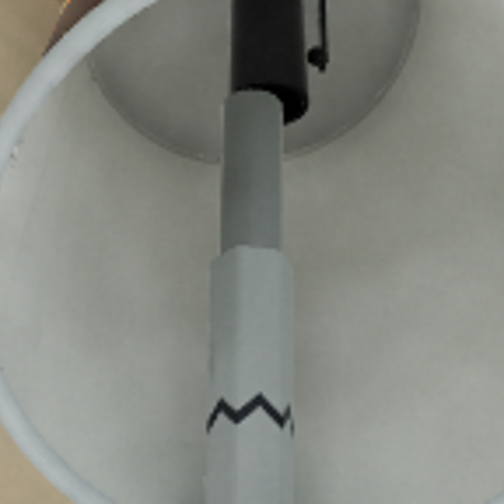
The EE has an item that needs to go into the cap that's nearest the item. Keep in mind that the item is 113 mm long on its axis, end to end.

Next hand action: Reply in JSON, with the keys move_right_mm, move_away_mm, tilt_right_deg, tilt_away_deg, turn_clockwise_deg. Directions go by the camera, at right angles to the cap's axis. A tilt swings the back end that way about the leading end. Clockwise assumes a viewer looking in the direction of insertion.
{"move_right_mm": 2.5, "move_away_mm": 3.1, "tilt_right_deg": 1, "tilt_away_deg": 0, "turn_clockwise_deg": 0}

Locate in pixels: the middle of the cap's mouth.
[268, 105]

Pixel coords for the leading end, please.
[251, 106]

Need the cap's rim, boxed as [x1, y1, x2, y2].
[234, 85, 302, 124]

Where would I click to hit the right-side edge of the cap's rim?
[303, 104]

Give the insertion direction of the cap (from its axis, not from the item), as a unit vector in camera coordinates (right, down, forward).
[0.00, -0.82, 0.58]

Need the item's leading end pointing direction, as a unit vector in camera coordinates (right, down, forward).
[0.01, -0.82, 0.58]

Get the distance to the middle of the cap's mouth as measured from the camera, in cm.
23.4 cm

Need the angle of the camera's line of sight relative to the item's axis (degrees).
55 deg

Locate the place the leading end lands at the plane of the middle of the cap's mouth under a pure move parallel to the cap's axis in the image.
[251, 94]

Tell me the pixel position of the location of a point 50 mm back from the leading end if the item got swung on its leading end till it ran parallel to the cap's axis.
[255, 422]
